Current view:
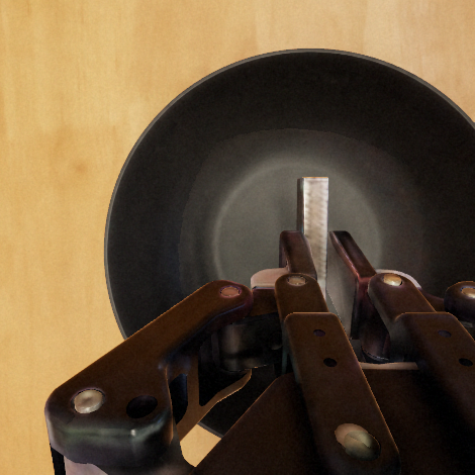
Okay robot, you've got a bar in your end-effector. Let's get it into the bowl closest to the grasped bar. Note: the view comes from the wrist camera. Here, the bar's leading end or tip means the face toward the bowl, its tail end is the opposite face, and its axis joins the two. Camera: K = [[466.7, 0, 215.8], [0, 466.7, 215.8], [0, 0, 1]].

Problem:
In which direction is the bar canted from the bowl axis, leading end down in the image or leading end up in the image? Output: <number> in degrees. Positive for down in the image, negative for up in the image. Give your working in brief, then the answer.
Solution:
Leading end at [307, 252]
10 mm back along its center line: [313, 256]
If it were straight, that would be at [309, 254]
The difference has a component of 2.4 px down in the image
At about 2.76 px/mm, that's 2.4 / 2.76 = 0.9 mm
Its tail end leans asin(0.9 / 10) = 5° that way, so its leading end points up in the image
=> -5

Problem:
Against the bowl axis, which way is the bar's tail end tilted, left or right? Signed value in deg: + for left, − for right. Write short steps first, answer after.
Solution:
Leading end at [307, 252]
10 mm back along its center line: [313, 256]
If it were straight, that would be at [309, 254]
The difference has a component of 3.5 px right
At about 2.8 px/mm, that's 3.5 / 2.8 = 1.2 mm
Its tail end leans asin(1.2 / 10) = 7° that way, so its leading end points left
=> -7

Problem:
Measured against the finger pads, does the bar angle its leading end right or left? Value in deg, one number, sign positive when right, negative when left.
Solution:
-1
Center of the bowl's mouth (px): [302, 251]
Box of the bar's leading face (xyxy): [295, 178, 320, 326]
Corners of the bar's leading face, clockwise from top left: [296, 178], [320, 178], [318, 326], [295, 325]
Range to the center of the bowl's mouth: 19.6 cm
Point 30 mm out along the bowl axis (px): [307, 254]
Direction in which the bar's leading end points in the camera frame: [0.00, -0.05, 1.00]
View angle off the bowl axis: 4°

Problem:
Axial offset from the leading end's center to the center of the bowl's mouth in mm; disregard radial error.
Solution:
Unclear from nearly end-on: roughly 2 to 23 mm. A side view would help.
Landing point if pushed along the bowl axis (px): [305, 251]
